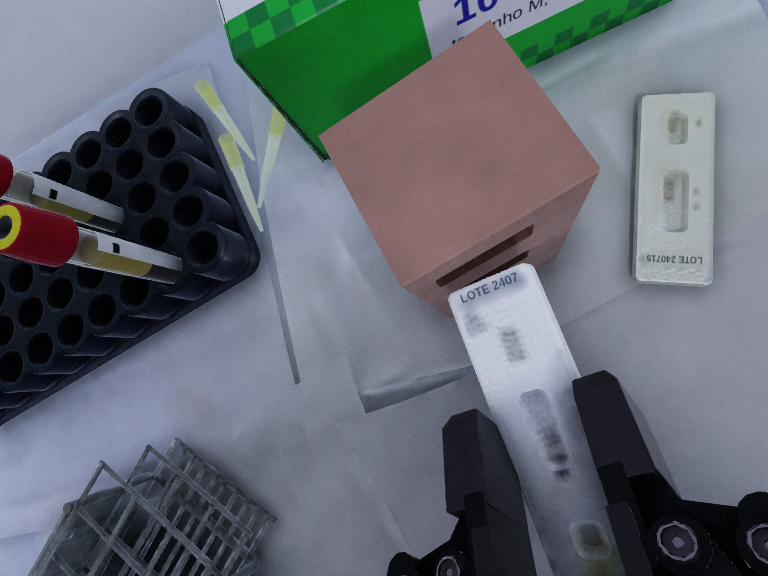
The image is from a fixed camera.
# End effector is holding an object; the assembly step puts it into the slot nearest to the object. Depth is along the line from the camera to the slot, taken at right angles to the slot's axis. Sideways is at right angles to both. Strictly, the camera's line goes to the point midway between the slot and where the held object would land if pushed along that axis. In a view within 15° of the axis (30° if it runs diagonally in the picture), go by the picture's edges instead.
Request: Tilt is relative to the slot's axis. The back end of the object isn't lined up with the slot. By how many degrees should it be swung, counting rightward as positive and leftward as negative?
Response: +9°
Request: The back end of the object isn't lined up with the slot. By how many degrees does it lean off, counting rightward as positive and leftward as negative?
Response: -9°
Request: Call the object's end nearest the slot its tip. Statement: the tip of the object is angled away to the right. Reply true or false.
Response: true
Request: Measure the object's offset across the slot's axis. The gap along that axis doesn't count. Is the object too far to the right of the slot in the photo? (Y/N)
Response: N
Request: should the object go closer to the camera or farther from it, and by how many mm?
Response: farther from the camera, 4.4 mm
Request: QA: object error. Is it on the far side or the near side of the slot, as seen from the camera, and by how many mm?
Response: Near side, 4.4 mm
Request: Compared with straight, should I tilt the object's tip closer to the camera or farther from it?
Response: Farther from the camera.
